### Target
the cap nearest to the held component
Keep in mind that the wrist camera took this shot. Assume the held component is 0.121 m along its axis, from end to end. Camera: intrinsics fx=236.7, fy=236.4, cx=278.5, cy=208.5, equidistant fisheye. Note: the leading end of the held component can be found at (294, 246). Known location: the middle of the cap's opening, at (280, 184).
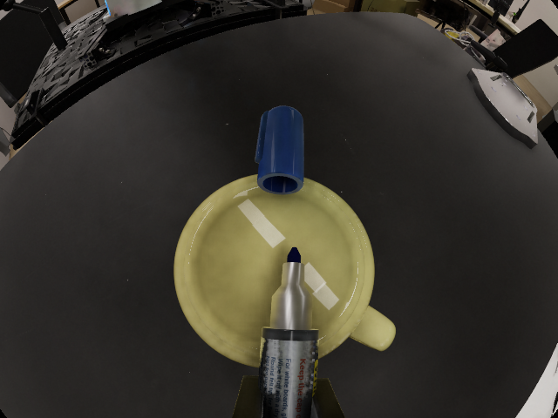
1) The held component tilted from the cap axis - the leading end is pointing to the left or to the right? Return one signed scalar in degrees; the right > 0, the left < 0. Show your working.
Leading end at (294, 246)
50 mm back along its center line: (286, 395)
If it were straight, that would be at (286, 391)
The difference has a component of 0.8 px to the left
At about 3.17 px/mm, that's 0.8 / 3.17 = 0.3 mm
Its rear end leans asin(0.3 / 50) = 0° that way
Answer: 0
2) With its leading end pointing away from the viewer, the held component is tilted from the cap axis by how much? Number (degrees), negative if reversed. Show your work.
Leading end at (294, 246)
50 mm back along its center line: (286, 395)
If it were straight, that would be at (286, 391)
The difference has a component of 4.5 px toward the viewer
At about 1.09 px/mm, that's 4.5 / 1.09 = 4.1 mm
Its rear end leans asin(4.1 / 50) = 5° that way, so its leading end points away from the viewer
Answer: +5
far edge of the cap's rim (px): (280, 192)
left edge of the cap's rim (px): (262, 184)
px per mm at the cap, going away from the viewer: 1.3
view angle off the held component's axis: 72°
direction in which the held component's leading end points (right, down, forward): [0.06, -0.89, 0.45]
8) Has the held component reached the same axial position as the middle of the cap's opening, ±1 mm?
no
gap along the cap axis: 23.4 mm
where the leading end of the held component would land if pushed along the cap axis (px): (296, 185)
